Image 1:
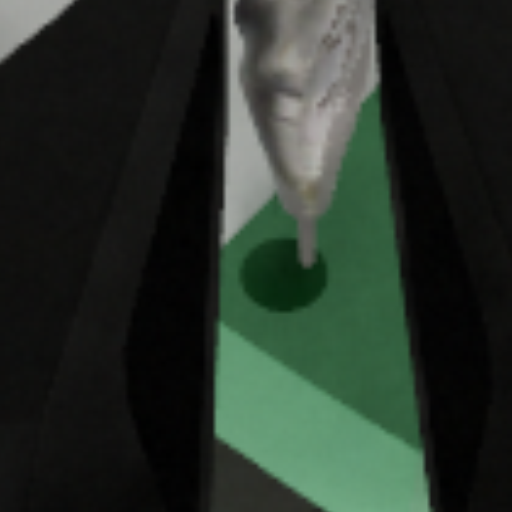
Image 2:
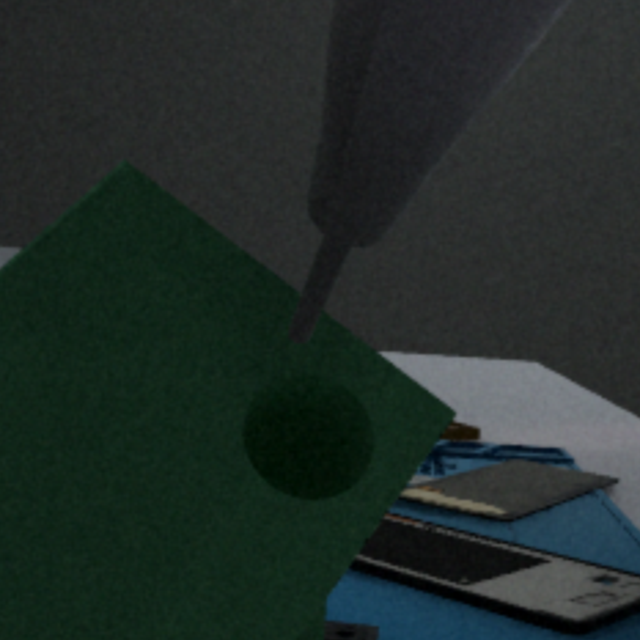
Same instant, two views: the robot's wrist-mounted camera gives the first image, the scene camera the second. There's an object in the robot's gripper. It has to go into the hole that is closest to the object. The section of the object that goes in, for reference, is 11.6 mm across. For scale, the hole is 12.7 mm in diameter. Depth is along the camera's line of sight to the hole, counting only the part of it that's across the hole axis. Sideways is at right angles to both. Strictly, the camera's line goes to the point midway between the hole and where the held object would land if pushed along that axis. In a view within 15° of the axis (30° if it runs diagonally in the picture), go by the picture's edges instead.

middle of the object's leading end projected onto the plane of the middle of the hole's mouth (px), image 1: (309, 300)
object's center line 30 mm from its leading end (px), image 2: (400, 90)
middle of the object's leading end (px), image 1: (307, 259)

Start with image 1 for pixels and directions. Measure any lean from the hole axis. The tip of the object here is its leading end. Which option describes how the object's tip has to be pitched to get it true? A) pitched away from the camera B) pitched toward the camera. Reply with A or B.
B

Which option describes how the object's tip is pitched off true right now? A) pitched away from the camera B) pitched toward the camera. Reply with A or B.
A
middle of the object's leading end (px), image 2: (298, 334)
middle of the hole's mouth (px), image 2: (310, 435)
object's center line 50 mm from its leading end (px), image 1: (301, 46)
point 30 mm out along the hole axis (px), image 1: (275, 159)
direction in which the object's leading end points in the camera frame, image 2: [-0.32, 0.45, 0.83]
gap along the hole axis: 12 mm

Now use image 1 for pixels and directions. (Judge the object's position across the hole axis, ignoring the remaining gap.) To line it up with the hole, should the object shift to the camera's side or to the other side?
the other side

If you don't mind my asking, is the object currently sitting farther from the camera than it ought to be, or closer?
closer
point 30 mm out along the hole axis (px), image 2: (407, 283)
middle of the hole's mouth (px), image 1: (284, 274)
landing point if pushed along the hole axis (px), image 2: (271, 389)

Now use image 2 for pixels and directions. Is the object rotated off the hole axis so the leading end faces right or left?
right

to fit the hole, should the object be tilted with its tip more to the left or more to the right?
left

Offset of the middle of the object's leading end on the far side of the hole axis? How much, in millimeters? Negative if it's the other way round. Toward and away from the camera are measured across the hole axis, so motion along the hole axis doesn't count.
2

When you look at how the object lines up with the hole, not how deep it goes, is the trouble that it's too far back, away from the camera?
Yes
